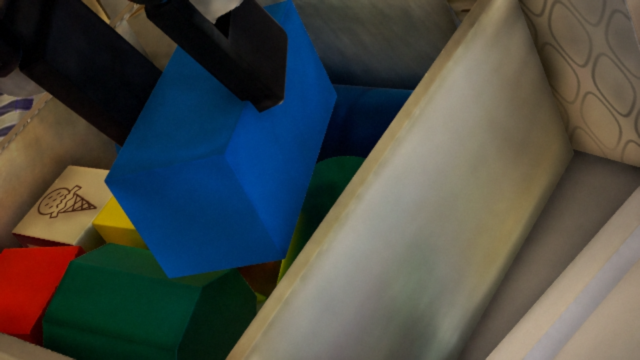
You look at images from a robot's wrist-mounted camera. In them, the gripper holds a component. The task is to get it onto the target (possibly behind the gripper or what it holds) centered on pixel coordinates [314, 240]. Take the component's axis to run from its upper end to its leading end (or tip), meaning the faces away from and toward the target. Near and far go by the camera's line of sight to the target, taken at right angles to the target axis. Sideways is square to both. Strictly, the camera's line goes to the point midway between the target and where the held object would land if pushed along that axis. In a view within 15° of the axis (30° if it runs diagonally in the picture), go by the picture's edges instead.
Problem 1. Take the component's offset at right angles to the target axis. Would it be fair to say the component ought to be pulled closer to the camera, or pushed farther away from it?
pulled
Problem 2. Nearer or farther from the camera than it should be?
farther
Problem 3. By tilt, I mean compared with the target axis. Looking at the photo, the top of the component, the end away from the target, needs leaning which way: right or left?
left
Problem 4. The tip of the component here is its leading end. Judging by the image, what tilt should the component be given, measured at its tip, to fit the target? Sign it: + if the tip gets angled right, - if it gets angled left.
3.0°
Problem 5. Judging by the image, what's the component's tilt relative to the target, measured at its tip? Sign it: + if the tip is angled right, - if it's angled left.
-3.0°
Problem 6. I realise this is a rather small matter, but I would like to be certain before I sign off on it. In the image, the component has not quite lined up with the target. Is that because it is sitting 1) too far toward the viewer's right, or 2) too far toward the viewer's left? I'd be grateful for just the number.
2
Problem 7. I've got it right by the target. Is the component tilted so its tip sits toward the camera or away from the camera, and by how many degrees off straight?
Tip toward the camera, 3.7°
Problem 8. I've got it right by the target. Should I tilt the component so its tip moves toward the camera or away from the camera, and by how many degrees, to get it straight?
Tip away from the camera, 3.7°
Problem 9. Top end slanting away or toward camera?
away
